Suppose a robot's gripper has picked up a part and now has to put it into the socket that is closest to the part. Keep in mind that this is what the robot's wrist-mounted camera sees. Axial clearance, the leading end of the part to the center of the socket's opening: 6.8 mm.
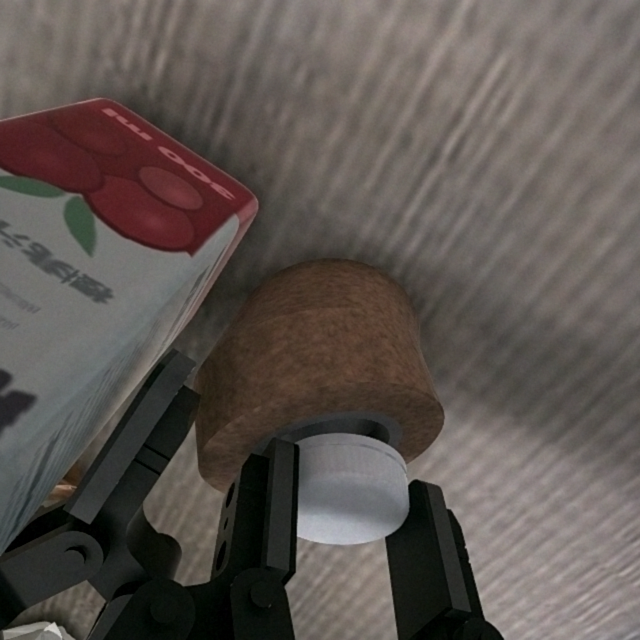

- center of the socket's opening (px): (325, 451)
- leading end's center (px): (339, 470)
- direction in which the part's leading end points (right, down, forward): [0.03, -0.68, 0.73]
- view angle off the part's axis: 58 degrees
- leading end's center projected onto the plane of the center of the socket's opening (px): (334, 448)
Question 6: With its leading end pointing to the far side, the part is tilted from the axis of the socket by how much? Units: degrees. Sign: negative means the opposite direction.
11
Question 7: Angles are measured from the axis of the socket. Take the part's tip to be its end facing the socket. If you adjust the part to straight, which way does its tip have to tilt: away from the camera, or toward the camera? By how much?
Toward the camera, 11 degrees
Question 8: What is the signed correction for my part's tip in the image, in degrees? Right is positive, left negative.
-12°
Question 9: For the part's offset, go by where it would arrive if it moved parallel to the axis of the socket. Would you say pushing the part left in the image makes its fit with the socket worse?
No
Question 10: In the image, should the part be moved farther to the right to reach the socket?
No
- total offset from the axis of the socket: 3.0 mm
